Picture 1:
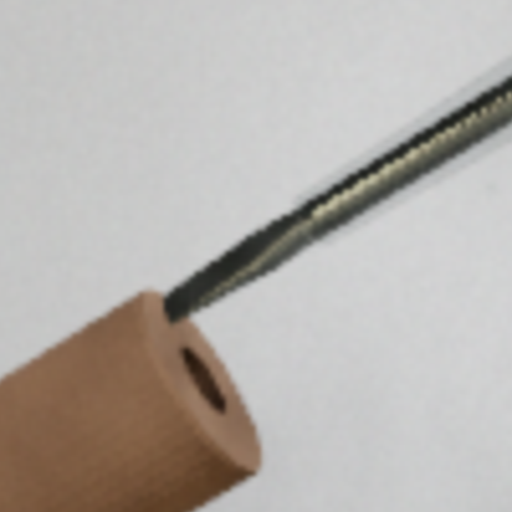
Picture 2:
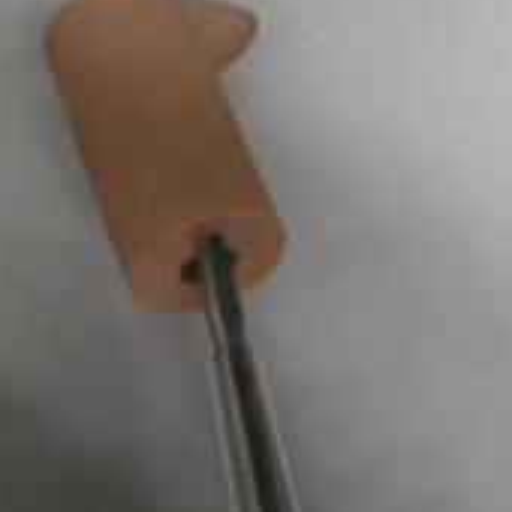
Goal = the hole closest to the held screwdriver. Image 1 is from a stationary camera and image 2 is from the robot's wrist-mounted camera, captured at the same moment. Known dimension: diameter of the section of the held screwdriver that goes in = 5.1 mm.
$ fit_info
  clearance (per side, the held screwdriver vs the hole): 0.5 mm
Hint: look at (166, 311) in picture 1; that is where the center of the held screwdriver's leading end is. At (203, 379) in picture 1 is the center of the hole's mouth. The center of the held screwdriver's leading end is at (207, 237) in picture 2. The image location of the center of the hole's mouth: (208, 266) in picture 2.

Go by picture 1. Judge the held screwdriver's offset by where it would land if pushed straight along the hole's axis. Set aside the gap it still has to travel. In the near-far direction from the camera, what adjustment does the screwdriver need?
Move it farther from the camera.

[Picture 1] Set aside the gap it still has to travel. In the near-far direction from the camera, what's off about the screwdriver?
It's too near the camera.

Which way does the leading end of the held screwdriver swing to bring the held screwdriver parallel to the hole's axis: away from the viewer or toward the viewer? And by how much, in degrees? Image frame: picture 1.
Toward, 10.6°
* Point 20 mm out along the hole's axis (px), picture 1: (422, 246)
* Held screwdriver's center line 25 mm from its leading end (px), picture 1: (437, 144)
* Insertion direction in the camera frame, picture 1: [-0.85, 0.51, 0.14]
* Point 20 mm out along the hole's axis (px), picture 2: (276, 438)
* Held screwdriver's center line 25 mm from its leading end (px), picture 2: (256, 465)
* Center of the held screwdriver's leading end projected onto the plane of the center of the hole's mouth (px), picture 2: (202, 224)
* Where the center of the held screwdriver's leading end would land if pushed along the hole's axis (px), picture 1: (149, 321)

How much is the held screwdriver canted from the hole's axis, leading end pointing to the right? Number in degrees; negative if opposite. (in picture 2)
7.5

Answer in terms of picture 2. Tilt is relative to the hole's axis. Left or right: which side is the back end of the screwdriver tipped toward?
Left
